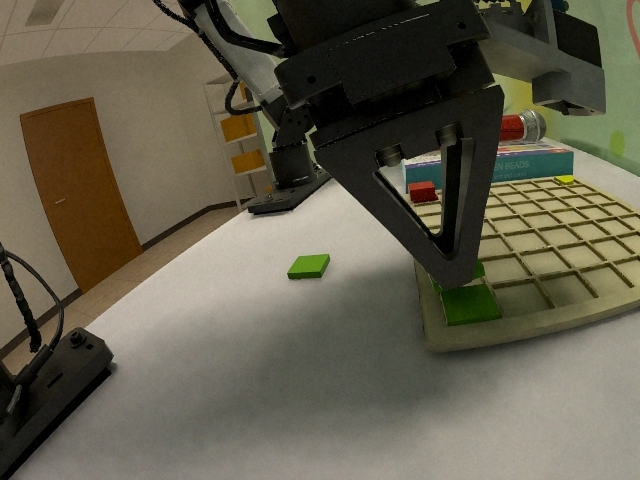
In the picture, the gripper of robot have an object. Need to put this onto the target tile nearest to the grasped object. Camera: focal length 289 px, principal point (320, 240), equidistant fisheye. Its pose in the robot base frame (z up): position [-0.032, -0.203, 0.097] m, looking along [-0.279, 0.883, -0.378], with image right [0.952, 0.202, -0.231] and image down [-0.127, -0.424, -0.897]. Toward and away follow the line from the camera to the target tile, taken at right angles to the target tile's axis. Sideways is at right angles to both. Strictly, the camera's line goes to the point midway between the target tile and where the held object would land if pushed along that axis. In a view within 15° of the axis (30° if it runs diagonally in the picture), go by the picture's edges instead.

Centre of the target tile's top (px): (468, 301)
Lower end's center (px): (454, 273)
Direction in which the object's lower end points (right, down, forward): [0.39, 0.89, 0.21]
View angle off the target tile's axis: 52°
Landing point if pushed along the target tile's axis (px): (454, 288)
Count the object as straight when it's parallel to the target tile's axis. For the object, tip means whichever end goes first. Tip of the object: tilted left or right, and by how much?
Right by 13°
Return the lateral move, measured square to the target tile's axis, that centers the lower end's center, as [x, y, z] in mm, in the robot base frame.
[4.9, -11.7, 0.0]
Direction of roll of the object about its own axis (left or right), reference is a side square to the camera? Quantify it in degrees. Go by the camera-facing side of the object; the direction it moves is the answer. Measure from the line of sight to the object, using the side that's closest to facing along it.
7° right
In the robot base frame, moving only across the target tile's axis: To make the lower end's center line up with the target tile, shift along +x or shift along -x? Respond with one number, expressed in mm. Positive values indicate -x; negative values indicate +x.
-4.9
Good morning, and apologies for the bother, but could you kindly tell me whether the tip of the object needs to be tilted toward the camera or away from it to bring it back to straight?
Away
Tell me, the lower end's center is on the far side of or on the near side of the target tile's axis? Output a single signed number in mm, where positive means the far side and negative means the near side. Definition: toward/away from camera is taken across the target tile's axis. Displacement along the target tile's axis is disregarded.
10.3
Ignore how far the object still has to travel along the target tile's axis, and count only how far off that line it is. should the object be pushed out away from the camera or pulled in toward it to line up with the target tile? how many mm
pulled in toward the camera, 10.3 mm
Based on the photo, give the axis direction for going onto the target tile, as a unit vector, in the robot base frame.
[0.00, 0.00, -1.00]
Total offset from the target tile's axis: 12.6 mm
